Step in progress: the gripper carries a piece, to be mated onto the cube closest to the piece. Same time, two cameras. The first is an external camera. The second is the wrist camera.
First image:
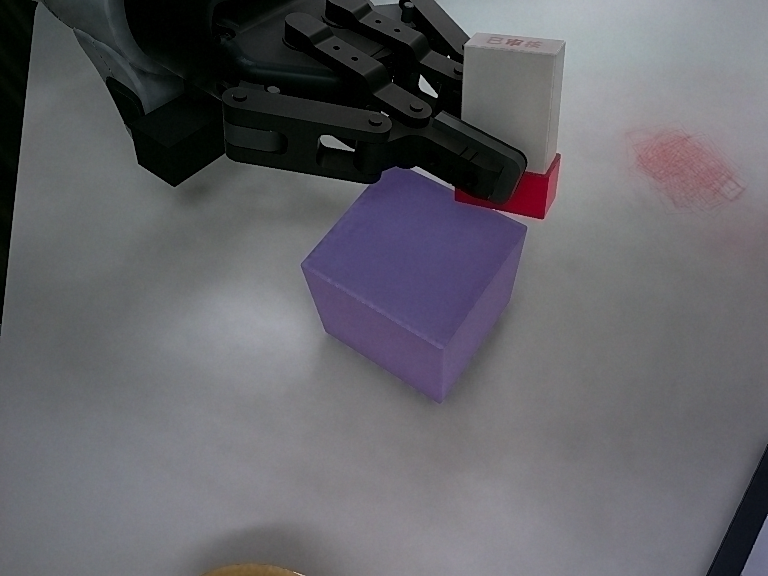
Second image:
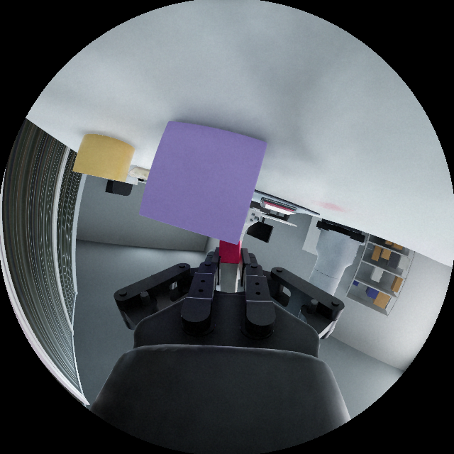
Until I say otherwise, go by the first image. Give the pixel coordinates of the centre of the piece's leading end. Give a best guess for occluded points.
[504, 198]
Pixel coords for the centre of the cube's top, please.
[414, 245]
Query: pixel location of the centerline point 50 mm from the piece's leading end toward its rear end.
[511, 80]
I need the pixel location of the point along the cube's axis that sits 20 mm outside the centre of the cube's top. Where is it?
[412, 216]
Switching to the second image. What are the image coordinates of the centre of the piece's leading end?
[231, 240]
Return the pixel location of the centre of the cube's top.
[195, 223]
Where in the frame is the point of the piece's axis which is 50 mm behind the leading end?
[229, 290]
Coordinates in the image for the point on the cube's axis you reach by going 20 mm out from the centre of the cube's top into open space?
[190, 246]
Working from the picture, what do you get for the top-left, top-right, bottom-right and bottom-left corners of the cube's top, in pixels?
[137, 214], [173, 211], [234, 229], [238, 245]
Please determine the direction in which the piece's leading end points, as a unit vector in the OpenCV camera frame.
[0.04, -1.00, 0.07]
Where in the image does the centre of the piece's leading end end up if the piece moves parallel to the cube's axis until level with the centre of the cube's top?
[234, 230]
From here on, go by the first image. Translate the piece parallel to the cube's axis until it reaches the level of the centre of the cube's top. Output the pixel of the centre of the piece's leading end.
[502, 212]
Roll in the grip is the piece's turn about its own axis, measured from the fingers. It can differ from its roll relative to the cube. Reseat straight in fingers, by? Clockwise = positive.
+6°
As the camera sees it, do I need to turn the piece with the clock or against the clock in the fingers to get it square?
with
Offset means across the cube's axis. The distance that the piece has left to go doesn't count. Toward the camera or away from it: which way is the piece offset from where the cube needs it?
Away
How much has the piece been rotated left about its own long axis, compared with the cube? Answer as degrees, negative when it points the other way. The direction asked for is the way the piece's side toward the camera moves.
-9
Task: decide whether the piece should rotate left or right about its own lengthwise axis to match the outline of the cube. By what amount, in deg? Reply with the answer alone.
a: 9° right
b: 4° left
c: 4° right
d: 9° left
d
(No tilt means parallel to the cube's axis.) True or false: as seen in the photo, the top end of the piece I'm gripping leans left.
True
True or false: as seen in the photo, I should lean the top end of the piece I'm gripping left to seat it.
False
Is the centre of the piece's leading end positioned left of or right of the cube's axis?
Right
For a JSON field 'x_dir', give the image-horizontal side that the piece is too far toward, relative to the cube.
right
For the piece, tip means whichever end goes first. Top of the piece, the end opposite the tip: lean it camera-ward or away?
Camera-ward
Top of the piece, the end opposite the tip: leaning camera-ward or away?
Away
